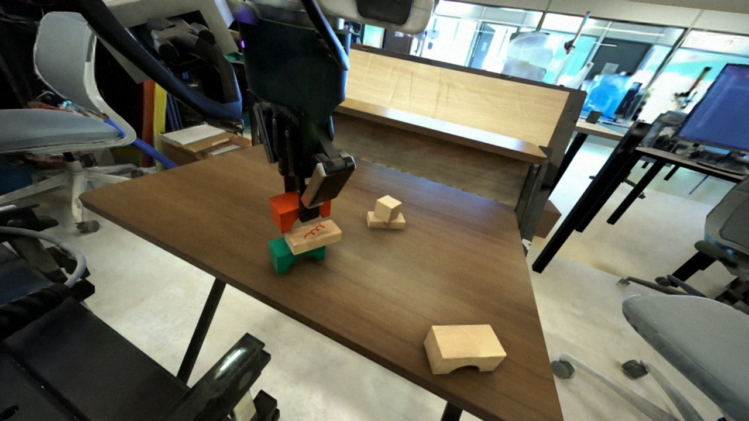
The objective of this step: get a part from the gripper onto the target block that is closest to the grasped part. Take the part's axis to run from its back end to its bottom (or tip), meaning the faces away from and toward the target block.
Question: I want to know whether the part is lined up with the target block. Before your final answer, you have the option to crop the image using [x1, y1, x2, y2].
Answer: [230, 170, 360, 300]
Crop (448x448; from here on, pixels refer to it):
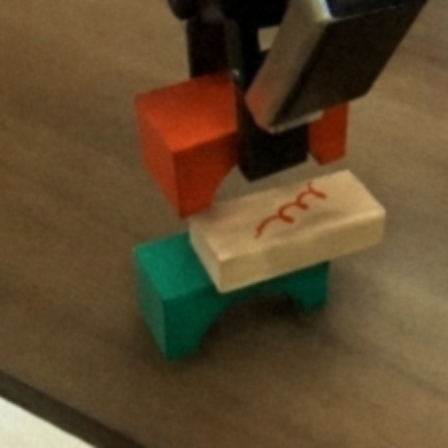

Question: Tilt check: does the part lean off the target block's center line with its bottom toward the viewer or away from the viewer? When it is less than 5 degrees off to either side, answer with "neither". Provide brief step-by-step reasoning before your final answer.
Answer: Bottom at [248, 160]
10 mm back along its center line: [247, 139]
If it were straight, that would be at [248, 136]
The difference has a component of 2.6 px toward the viewer
At about 1.62 px/mm, that's 2.6 / 1.62 = 1.6 mm
Its back end leans asin(1.6 / 10) = 9° that way, so its bottom points away from the viewer
So: away

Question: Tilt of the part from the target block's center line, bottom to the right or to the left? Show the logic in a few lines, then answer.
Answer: Bottom at [248, 160]
10 mm back along its center line: [247, 139]
If it were straight, that would be at [248, 136]
The difference has a component of 0.9 px to the left
At about 3.1 px/mm, that's 0.9 / 3.1 = 0.3 mm
Its back end leans asin(0.3 / 10) = 2° that way, so its bottom points to the right
So: right

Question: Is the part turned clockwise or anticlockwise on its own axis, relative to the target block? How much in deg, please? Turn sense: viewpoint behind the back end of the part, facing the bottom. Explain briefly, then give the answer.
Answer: Across its bottom, its midline runs from [161, 191] to [324, 132]
Matched to the target block, that would run from [159, 187] to [327, 136]
So it's rolled about 4° anticlockwise
So: anticlockwise, 4 degrees

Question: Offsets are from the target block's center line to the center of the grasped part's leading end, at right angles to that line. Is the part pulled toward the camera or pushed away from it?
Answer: pushed

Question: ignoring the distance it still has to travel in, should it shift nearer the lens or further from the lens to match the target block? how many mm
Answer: nearer the lens, 11.2 mm

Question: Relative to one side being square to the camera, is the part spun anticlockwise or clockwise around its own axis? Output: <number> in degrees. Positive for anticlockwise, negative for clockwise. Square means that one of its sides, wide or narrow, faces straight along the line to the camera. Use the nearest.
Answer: 25

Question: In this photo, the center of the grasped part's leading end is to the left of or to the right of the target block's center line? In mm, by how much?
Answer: left, 14.5 mm

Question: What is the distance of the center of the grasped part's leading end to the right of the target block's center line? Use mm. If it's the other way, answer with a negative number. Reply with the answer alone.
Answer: -14.5
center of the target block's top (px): [290, 210]
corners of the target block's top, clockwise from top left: [187, 208], [349, 168], [387, 211], [219, 260]
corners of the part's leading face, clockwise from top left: [143, 163], [304, 109], [346, 157], [181, 221]
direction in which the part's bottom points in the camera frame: [-0.17, 0.74, 0.65]
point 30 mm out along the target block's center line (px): [293, 137]
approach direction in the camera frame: [-0.16, 0.84, 0.52]
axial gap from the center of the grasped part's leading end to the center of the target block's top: 12.9 mm
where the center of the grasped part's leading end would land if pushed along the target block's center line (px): [247, 190]
